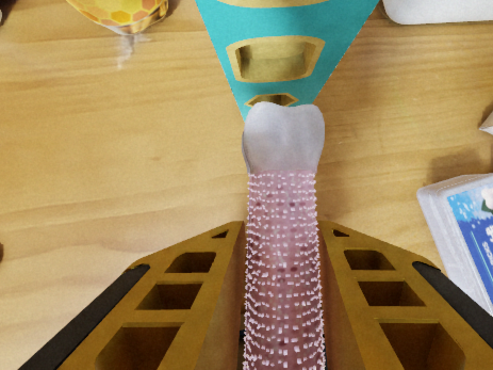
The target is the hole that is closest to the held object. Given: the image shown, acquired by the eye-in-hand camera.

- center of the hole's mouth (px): [274, 63]
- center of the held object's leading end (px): [279, 113]
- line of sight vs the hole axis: 63°
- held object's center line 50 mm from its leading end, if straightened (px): [292, 252]
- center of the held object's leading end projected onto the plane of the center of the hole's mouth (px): [273, 57]
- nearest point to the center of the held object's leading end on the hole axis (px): [280, 117]
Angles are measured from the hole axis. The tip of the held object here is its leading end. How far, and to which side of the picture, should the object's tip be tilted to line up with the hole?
5° to the left
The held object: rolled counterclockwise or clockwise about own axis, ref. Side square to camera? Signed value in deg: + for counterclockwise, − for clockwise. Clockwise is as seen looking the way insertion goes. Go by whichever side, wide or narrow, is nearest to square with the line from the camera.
-12
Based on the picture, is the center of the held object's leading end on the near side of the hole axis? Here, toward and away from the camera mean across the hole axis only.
yes
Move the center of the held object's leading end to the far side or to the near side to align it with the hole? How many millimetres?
far side, 6 mm
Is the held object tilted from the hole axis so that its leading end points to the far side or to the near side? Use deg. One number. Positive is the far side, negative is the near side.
1
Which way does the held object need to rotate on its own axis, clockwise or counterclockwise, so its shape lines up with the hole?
counterclockwise
